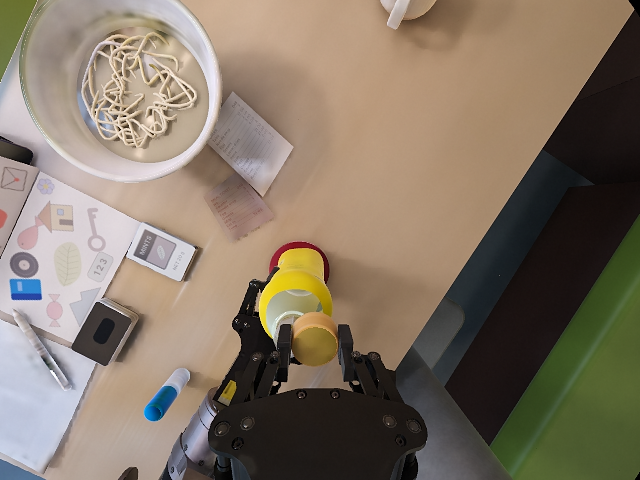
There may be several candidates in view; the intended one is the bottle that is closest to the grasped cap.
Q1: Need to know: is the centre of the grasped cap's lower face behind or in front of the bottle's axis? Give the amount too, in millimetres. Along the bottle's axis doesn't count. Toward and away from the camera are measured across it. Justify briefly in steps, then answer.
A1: Leading end at [314, 332], bottle at [291, 340]
Gap along the axis ≈ 4.3 mm
Pushed straight on, it lands at [314, 329]
Its miss has a component of 11.7 px toward the viewer
Scale that way ≈ 1.35 px/mm
Offset = 11.7 / 1.35 = 8.7 mm
Answer: In front, 8.7 mm
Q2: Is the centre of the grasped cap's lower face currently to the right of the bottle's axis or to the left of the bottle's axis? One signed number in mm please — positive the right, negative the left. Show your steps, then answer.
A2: Leading end at [314, 332], bottle at [291, 340]
Gap along the axis ≈ 4.3 mm
Pushed straight on, it lands at [314, 329]
Its miss has a component of 22.0 px to the right
Scale that way ≈ 1.42 px/mm
Offset = 22.0 / 1.42 = 15.5 mm
Answer: 15.5
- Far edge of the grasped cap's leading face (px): [313, 352]
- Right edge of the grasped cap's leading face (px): [337, 332]
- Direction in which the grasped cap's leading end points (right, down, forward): [-0.05, -0.23, 0.97]
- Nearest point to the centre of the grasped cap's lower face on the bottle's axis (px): [291, 343]
